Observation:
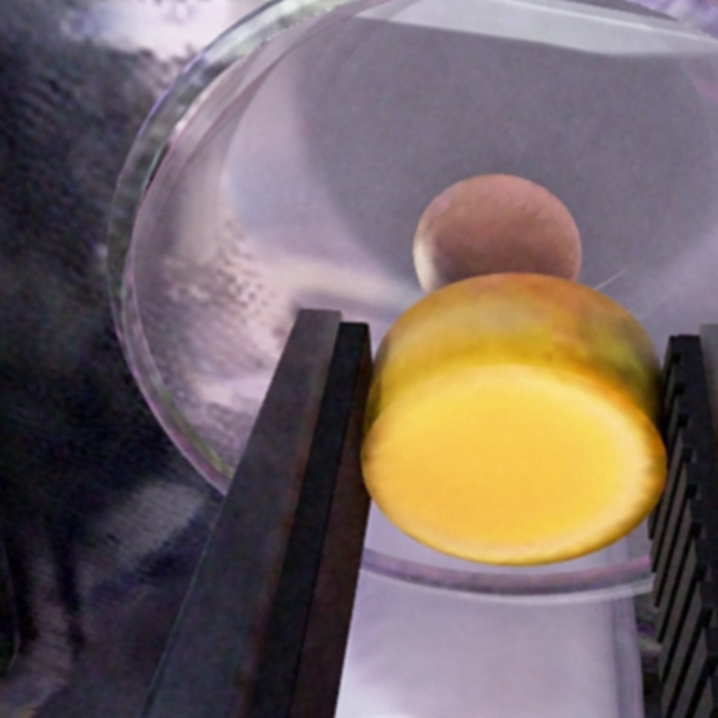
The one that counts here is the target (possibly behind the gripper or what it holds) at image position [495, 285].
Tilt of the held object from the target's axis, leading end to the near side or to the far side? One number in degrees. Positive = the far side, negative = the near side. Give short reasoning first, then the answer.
If it were straight, the held object would be seen about 41° from end-on
It's seen about 42° from end-on
Its rear end leans 42 - 41 = 1° to the far side, so its leading end points to the near side
So: -1

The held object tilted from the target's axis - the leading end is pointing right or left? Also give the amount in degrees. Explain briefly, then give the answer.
Leading end at x=514, y=382
10 mm back along its center line: x=510, y=446
If it were straight, that would be at x=510, y=444
The difference has a component of 0.4 px right
At about 9.58 px/mm, that's 0.4 / 9.58 = 0.0 mm
Its rear end leans asin(0.0 / 10) = 0° that way
So: 0°

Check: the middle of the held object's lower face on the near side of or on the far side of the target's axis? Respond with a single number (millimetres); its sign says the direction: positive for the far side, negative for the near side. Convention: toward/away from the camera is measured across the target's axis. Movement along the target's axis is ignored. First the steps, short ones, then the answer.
Leading end at x=514, y=382, target at x=495, y=285
Gap along the axis ≈ 29.2 mm
Pushed straight on, it lands at x=525, y=241
Its miss has a component of 46.3 px to the near side
Scale that way ≈ 6.13 px/mm
Offset = 46.3 / 6.13 = 7.6 mm
So: -7.6
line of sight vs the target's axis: 35°
